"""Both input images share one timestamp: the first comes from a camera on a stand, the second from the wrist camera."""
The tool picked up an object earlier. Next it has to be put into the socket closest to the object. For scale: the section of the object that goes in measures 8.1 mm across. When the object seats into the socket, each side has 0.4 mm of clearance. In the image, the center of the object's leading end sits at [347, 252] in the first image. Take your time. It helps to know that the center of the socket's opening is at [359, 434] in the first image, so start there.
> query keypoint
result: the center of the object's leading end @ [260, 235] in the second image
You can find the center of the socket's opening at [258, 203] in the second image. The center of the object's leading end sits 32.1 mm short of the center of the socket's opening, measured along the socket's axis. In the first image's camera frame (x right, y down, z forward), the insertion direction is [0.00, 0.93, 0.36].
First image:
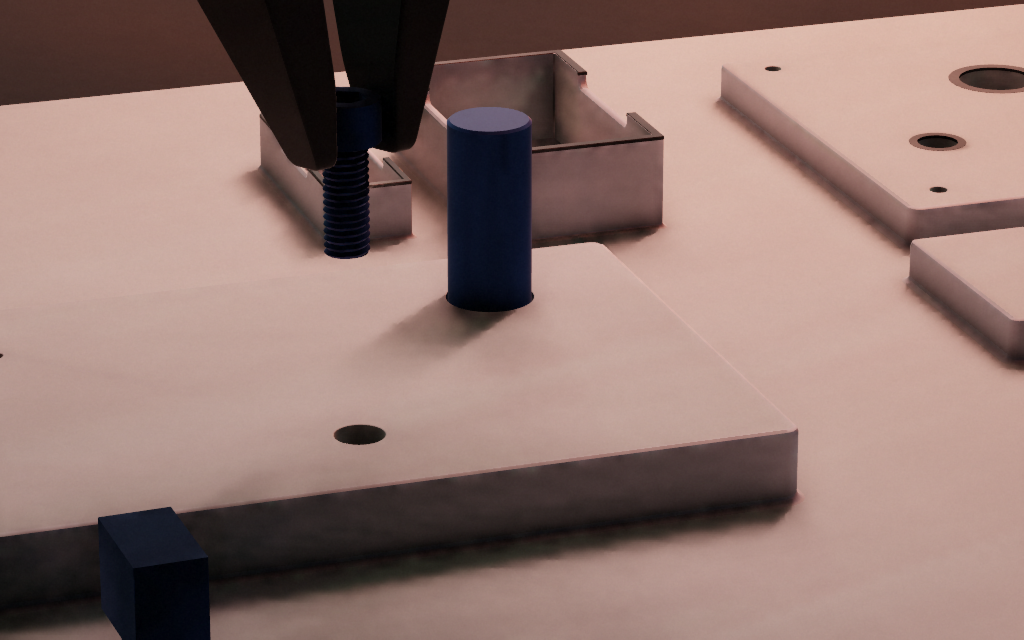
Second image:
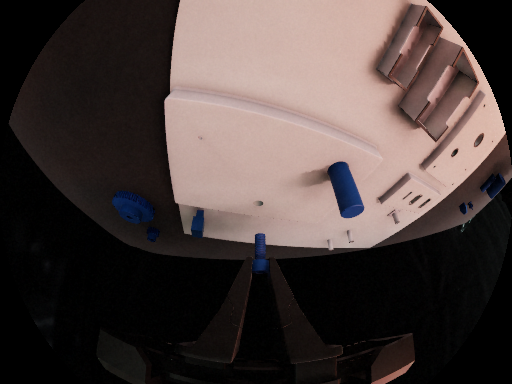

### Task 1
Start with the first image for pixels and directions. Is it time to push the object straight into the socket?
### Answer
No. Move the object 1.7 mm right and 5.5 mm toward the camera. Then push it straight in.
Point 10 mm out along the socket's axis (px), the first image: [358, 381]
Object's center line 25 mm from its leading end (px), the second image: [260, 267]
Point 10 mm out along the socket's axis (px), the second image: [258, 213]
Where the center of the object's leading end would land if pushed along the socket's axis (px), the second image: [259, 200]
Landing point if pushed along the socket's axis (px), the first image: [349, 422]
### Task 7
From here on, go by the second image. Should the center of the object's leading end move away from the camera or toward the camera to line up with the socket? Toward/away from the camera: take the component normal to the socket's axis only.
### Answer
Away
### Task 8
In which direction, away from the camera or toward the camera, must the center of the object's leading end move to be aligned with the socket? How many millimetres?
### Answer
Away, 5.5 mm
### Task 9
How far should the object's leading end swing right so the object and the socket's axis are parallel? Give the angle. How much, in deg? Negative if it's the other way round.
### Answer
0
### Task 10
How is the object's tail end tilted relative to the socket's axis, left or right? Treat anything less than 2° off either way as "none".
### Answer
none
